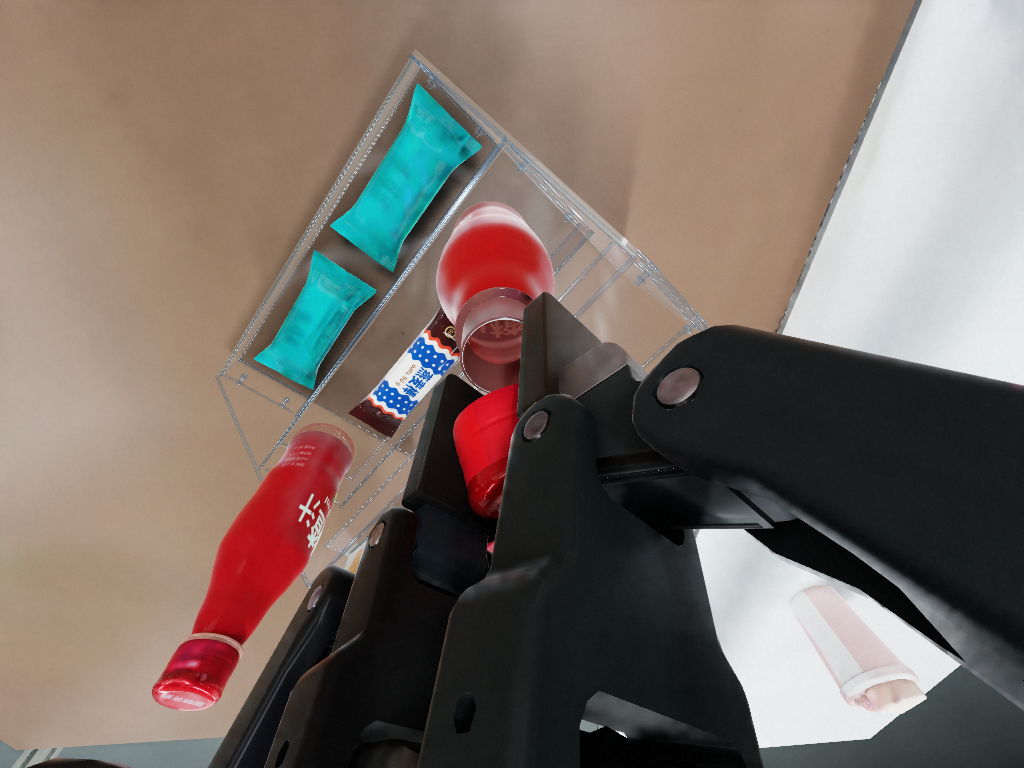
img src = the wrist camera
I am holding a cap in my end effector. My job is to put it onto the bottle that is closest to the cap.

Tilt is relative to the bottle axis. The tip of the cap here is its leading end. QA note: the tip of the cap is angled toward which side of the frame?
Left
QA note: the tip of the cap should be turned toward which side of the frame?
Right
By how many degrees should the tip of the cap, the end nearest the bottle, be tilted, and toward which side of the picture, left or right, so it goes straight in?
10° to the right
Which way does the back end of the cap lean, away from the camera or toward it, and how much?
Away from the camera, 29 degrees.
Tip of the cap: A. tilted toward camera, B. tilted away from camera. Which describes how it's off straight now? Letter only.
A
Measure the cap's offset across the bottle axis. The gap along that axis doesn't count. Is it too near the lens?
No
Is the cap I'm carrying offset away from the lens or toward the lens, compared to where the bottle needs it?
It's offset away from the lens.
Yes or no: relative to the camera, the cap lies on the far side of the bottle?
Yes
